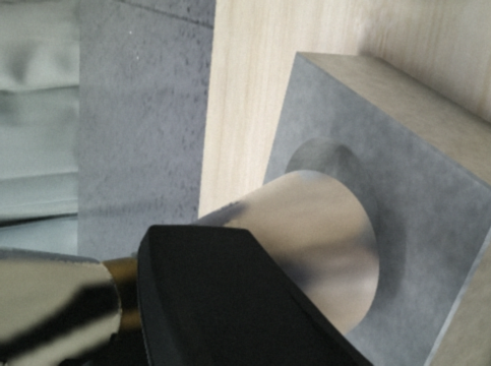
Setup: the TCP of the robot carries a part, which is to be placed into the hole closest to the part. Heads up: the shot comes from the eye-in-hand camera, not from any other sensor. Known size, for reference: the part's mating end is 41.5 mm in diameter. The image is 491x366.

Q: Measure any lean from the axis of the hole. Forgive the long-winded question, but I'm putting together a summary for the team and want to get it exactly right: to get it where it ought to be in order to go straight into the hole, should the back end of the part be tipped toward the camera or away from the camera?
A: Away
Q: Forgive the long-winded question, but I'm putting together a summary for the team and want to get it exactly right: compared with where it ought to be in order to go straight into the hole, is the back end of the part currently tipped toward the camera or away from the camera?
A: Toward
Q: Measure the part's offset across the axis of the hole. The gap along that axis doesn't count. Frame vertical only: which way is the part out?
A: Toward the bottom
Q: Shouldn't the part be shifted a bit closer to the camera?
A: No
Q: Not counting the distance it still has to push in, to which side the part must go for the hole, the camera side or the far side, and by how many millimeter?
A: To the far side, 10.7 mm.
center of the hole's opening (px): (324, 215)
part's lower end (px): (307, 255)
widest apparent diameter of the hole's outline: 158 px
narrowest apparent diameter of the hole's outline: 96 px
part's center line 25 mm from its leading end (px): (231, 272)
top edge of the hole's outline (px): (310, 138)
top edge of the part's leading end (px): (292, 171)
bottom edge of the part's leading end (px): (322, 340)
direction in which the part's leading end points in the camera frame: [0.61, -0.04, 0.79]
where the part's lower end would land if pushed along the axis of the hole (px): (355, 245)
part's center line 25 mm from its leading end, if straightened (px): (215, 273)
